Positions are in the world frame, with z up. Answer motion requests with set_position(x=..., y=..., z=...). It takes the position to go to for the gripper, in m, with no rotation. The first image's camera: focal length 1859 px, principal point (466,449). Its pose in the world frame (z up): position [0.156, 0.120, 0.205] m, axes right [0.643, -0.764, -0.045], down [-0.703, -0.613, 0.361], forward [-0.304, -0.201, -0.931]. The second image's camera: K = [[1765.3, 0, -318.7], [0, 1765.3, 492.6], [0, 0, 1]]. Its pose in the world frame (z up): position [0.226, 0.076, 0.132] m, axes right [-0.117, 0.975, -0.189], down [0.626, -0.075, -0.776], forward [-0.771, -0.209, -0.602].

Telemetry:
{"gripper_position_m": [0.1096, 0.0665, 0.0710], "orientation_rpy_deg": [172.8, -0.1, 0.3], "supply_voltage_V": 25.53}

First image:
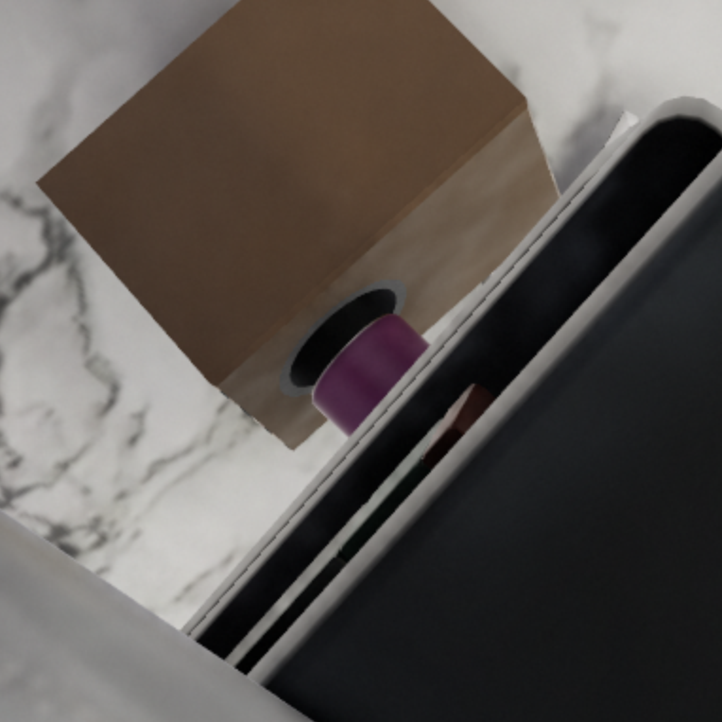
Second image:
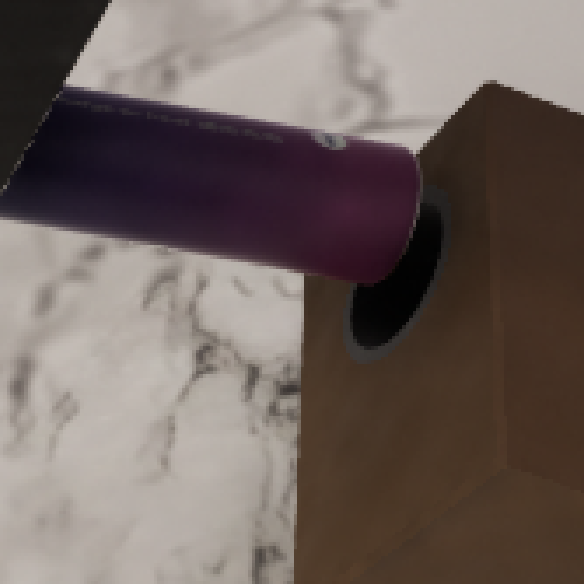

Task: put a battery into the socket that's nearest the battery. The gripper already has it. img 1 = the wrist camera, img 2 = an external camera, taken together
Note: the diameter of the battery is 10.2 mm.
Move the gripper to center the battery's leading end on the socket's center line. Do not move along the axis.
set_position(x=0.1085, y=0.0642, z=0.0669)
